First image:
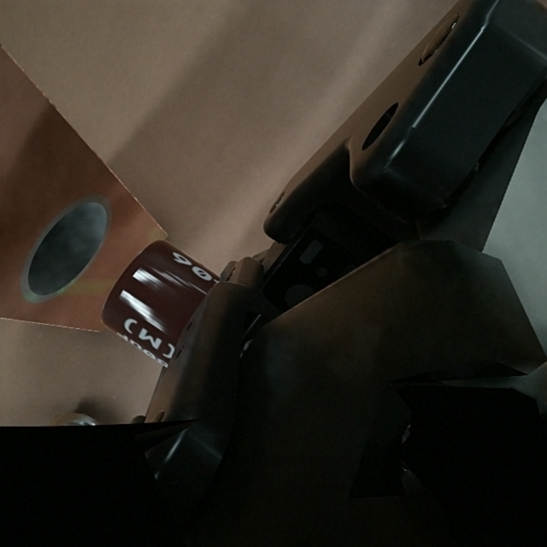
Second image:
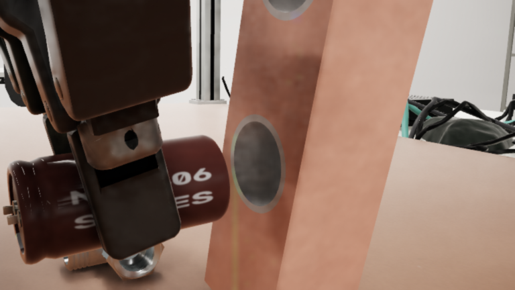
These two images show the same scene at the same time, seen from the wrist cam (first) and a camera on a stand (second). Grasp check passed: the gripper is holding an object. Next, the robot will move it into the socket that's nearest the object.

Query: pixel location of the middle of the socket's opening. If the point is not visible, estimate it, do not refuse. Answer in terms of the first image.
[70, 249]
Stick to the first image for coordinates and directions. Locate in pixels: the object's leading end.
[132, 280]
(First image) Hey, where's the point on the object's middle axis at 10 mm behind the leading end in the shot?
[162, 299]
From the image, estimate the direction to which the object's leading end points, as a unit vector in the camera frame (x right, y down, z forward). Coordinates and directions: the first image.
[-0.83, -0.56, 0.01]
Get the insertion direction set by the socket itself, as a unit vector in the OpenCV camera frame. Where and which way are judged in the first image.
[-0.85, -0.53, 0.09]
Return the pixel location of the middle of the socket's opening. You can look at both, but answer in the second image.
[255, 163]
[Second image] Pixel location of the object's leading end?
[211, 177]
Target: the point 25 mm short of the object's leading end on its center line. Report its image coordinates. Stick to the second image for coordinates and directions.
[138, 190]
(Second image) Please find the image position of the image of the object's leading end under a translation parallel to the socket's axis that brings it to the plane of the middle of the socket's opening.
[258, 171]
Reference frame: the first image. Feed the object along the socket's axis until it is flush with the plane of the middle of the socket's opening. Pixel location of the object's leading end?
[77, 245]
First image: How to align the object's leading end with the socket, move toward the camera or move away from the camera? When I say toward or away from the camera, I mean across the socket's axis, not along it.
toward
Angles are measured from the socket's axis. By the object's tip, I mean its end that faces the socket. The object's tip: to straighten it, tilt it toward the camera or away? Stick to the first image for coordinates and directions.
Away, by 4.8°.
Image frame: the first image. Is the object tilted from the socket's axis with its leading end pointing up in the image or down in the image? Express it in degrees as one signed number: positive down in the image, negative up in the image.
-1.1
